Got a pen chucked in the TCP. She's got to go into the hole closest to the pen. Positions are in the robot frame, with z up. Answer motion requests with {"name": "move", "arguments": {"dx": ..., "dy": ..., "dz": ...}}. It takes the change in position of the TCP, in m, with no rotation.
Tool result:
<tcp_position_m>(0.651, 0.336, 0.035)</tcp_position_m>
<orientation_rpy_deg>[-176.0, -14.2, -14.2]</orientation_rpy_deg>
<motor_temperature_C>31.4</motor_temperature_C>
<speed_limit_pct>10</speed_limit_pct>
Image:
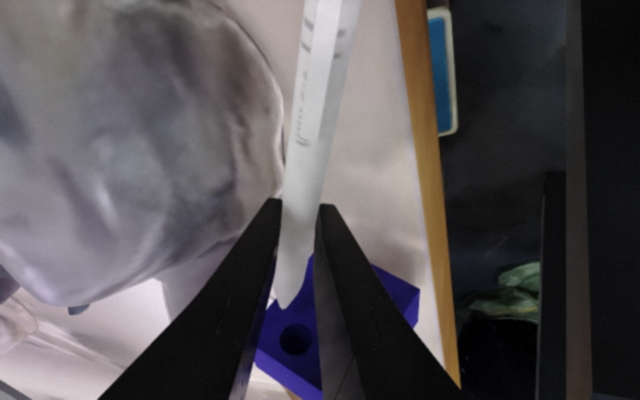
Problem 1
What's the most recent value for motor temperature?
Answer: 31.4 C
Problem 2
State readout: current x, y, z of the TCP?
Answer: (0.651, 0.336, 0.035)
